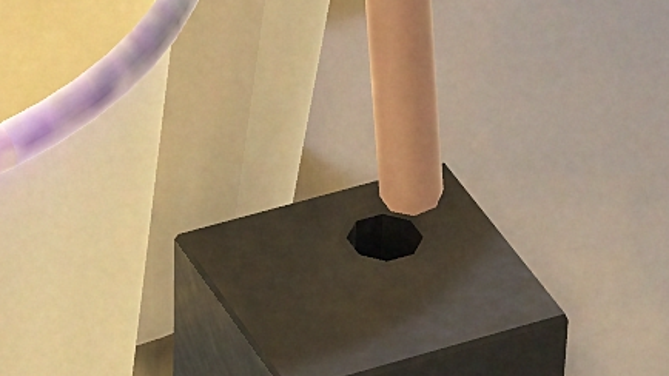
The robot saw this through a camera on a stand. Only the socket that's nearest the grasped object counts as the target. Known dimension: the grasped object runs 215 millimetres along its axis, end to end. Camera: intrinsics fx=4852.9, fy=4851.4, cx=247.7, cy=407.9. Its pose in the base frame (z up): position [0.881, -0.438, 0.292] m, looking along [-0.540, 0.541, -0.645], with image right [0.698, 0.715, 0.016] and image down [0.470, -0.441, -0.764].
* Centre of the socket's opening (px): (384, 237)
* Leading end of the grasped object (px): (411, 195)
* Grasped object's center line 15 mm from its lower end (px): (403, 75)
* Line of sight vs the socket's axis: 52°
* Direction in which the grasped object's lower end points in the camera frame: [0.07, 0.67, 0.74]
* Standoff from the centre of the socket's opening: 10 mm
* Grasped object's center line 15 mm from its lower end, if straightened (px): (418, 60)
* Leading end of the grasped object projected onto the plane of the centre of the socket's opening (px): (407, 281)
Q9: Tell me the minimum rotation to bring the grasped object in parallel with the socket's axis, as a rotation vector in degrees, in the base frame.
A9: [-9, -2, 0]
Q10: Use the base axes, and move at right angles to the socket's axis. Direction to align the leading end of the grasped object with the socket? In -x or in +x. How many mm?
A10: -x, 6 mm
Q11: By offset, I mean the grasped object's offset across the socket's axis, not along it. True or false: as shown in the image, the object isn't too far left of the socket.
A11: True
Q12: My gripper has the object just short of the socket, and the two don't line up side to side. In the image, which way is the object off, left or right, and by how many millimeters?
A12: Right, 2 mm
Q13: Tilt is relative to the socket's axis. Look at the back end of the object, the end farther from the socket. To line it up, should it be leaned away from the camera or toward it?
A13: Away
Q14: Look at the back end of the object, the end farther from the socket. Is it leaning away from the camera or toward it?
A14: Toward it
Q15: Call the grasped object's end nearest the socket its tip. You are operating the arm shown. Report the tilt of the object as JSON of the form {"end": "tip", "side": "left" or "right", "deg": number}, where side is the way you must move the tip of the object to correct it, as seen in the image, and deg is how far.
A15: {"end": "tip", "side": "left", "deg": 5}
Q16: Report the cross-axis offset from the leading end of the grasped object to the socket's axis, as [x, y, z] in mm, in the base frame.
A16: [-6.0, 3.2, 0.0]
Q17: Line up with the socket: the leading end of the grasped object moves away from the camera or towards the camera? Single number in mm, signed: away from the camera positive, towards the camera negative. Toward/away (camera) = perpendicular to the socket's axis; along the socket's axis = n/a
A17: 6
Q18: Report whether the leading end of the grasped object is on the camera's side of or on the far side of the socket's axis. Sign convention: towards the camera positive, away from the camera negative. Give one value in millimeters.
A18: 6
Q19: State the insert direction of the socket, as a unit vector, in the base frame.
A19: [0.00, 0.00, -1.00]
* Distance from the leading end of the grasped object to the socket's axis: 7 mm
